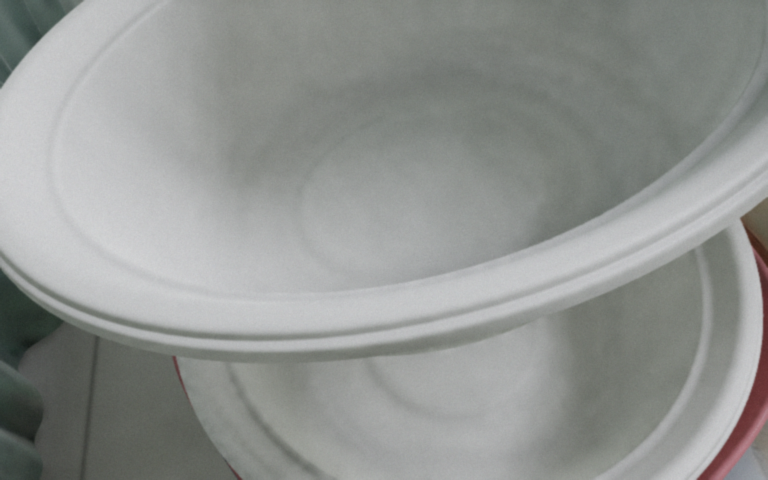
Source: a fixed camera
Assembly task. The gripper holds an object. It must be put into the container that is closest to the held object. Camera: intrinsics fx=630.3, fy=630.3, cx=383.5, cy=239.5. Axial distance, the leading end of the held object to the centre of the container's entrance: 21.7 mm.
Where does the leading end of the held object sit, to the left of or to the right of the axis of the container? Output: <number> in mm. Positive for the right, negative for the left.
-5.8

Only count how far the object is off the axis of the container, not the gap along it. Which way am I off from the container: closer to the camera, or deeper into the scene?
Deeper into the scene.

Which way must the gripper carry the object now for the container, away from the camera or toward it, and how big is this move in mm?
Toward the camera, 1.8 mm.

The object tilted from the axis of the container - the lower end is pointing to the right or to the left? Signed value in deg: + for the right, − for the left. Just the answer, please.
8

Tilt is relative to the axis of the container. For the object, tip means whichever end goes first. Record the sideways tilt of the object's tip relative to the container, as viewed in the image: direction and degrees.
Right, 8°

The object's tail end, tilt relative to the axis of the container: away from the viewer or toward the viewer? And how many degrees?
Away, 10°

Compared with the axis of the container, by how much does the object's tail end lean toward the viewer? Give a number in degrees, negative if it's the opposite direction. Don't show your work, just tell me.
-10

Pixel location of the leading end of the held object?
(423, 185)

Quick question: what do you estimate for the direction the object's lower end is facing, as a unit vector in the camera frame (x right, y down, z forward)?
[0.23, 0.67, 0.70]

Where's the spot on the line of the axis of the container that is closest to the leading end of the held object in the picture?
(451, 191)

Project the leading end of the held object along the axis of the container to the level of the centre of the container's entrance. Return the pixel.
(427, 242)
